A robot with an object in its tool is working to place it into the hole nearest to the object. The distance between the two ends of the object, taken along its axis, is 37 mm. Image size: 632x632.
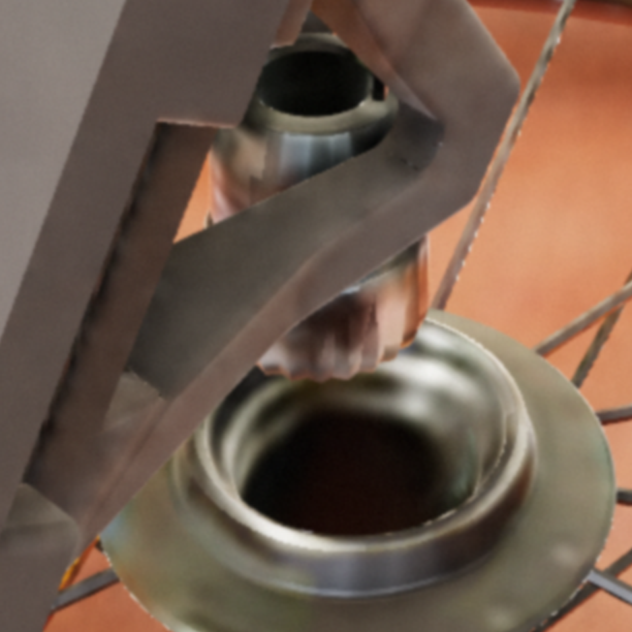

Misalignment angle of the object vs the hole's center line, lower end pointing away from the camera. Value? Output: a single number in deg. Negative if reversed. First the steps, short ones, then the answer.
If it were straight, the object would be seen about 48° from end-on
It's seen about 49° from end-on
Its top leans 49 - 48 = 1° further from the camera, so its lower end points nearer to the camera
Answer: -1

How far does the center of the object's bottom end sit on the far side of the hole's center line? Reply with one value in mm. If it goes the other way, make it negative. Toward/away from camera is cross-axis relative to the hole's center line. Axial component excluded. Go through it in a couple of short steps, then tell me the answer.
Lower end at [318, 316], hole at [355, 418]
Gap along the axis ≈ 14.3 mm
Pushed straight in, it lands at [321, 411]
Its miss has a component of 8.0 px further from the camera
Scale that way ≈ 6.32 px/mm
Offset = 8.0 / 6.32 = 1.3 mm
Answer: 1.3
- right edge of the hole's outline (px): [509, 414]
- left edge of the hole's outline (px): [200, 422]
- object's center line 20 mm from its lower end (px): [314, 168]
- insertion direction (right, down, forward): [-0.04, 0.73, 0.68]
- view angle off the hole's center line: 45°
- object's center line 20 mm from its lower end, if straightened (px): [313, 170]
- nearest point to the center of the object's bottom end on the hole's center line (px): [354, 323]
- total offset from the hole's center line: 4.0 mm
